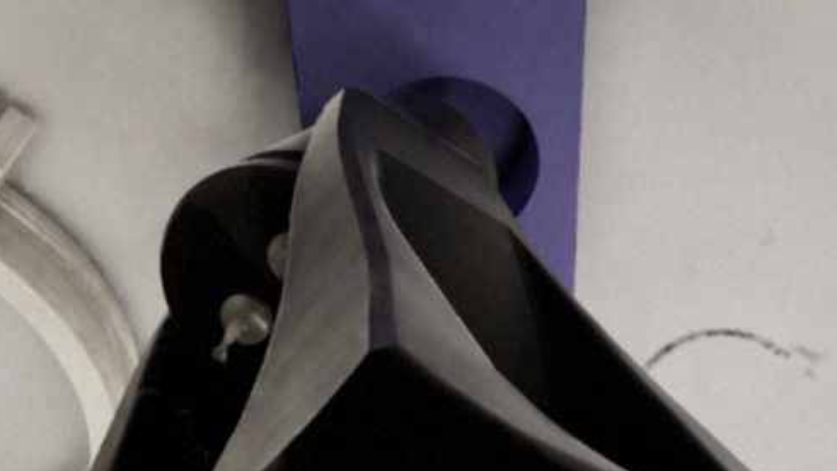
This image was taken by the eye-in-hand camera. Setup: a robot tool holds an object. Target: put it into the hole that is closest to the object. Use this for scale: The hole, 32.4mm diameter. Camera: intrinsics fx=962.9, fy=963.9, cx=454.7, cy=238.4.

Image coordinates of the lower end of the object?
(412, 180)
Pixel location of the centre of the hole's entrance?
(443, 166)
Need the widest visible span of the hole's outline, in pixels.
192 px
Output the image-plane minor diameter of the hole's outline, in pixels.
171 px
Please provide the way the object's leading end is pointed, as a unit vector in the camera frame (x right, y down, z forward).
[0.29, -0.30, 0.91]
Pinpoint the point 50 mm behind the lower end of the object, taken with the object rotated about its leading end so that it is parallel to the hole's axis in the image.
(408, 389)
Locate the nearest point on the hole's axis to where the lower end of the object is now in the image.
(444, 196)
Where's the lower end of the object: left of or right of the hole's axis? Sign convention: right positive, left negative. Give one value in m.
-0.005
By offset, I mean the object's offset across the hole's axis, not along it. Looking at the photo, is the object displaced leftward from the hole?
Yes
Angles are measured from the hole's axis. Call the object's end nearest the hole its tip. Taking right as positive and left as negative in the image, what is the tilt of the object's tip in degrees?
18°
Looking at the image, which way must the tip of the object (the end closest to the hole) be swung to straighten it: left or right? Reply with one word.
left
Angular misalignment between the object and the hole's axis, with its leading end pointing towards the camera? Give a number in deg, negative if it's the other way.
-13
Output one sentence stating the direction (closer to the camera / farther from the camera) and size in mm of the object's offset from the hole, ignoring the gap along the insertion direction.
The object is 3 mm closer to the camera.
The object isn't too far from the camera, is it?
No, it isn't.
